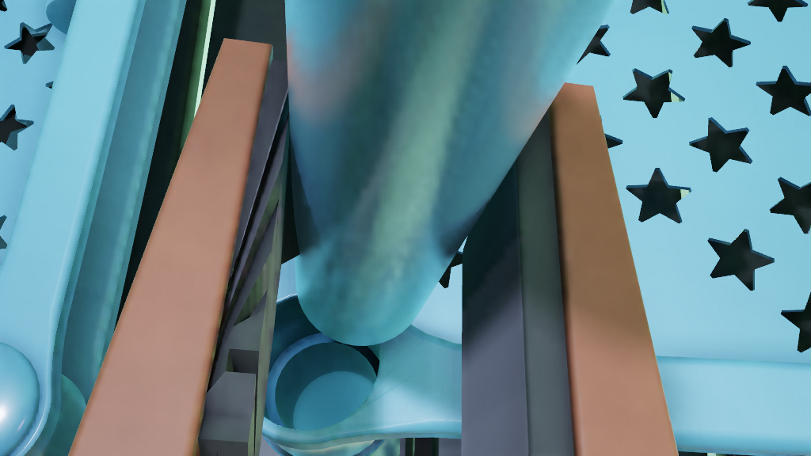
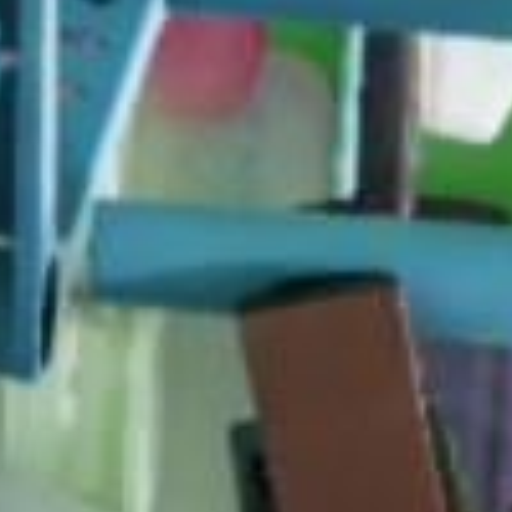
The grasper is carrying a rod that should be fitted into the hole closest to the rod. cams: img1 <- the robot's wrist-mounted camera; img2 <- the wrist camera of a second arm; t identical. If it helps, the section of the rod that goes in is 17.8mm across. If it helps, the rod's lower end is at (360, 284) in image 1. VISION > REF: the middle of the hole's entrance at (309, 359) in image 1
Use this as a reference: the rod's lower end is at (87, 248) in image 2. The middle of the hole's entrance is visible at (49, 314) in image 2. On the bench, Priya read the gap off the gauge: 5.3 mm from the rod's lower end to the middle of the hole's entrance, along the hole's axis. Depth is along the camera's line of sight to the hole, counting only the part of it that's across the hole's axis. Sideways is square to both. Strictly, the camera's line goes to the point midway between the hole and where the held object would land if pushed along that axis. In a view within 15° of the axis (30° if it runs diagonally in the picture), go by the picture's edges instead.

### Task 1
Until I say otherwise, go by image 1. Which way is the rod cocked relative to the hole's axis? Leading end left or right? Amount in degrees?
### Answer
left, 7°
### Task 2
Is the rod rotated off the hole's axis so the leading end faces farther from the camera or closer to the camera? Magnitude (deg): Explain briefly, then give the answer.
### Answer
Leading end at (360, 284)
50 mm back along its center line: (403, 126)
If it were straight, that would be at (302, 76)
The difference has a component of 75.6 px closer to the camera
At about 9.9 px/mm, that's 75.6 / 9.9 = 7.6 mm
Its tail end leans asin(7.6 / 50) = 9° that way, so its leading end points farther from the camera
So: farther, 9°
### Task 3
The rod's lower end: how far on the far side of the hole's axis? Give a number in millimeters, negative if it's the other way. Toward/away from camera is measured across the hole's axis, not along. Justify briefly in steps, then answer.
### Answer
Image 1: leading end at (360, 284), hole at (309, 359)
Image 2: leading end at (87, 248), hole at (49, 314)
Let g be the gap along the axis, d the offset away from image 1's camera, and s the offset to the right in image 1
s ≈ 10.3 mm
In image 1 it looks 5.6 mm out along the axis: 0.32 g + 0.94 d - 0.12 s = 5.6
In image 2 it looks 5.4 mm out along the axis: 0.99 g - 0.12 d + 0.08 s = 5.4
Solving: g = 5.3 mm, d = 5.5 mm
So: +5.5
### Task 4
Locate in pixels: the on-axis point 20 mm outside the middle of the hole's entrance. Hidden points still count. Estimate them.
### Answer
(283, 310)
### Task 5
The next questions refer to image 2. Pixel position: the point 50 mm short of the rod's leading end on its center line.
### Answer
(382, 274)
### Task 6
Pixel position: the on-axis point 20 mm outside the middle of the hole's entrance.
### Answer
(168, 327)
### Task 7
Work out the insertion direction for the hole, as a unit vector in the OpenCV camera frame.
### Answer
[-0.98, -0.07, 0.18]
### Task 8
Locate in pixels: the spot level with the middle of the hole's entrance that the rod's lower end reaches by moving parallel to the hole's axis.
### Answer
(57, 245)
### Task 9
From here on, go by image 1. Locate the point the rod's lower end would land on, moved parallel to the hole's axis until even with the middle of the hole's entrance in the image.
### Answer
(364, 298)
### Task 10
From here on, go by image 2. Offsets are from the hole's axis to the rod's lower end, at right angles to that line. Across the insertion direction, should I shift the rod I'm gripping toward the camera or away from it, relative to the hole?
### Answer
I should shift it toward the camera.
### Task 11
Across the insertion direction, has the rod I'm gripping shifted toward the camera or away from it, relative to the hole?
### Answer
It has shifted away from the camera.
